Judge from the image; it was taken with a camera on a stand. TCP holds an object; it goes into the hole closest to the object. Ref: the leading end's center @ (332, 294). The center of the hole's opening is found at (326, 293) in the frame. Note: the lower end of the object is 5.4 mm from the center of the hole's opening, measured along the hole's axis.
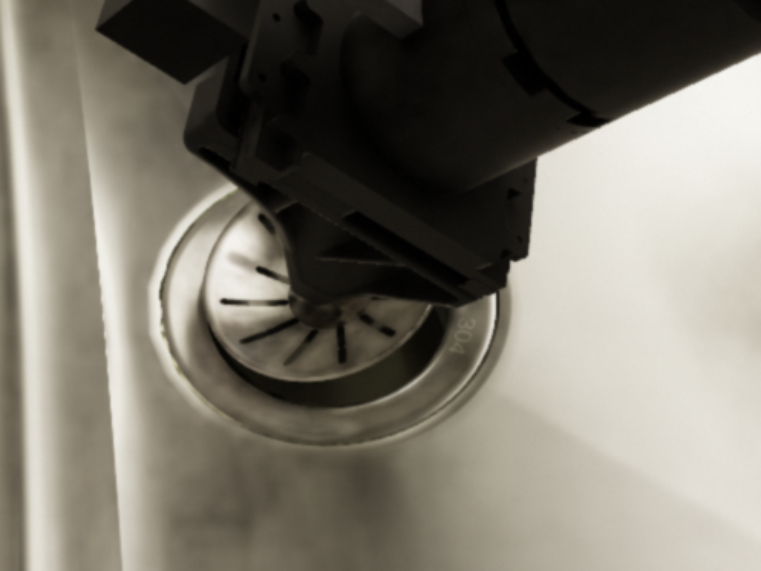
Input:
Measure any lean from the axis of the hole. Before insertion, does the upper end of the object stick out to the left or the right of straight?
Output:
left

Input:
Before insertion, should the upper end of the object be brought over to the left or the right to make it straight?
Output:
right

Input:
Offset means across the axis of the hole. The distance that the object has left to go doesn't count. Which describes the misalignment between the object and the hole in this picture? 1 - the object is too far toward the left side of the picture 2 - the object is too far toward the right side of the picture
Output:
2

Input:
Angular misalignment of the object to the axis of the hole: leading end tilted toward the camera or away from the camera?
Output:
Away

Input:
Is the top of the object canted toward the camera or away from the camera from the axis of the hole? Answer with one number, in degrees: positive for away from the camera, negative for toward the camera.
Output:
-2

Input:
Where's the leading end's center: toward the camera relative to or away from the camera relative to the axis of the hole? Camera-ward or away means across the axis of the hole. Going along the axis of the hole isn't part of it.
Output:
Toward

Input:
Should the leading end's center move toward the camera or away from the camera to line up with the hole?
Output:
Away

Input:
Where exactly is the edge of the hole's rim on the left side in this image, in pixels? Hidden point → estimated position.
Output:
(153, 300)

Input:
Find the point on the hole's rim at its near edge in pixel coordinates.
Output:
(334, 449)

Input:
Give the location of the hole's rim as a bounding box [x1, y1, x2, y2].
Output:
[156, 161, 504, 447]

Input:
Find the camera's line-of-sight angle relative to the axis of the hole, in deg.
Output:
35

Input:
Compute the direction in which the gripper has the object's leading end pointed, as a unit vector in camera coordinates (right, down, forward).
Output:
[0.30, 0.62, 0.73]

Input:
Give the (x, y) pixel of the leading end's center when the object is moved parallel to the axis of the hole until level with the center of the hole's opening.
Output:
(332, 303)

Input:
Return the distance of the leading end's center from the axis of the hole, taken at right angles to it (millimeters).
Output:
4.7
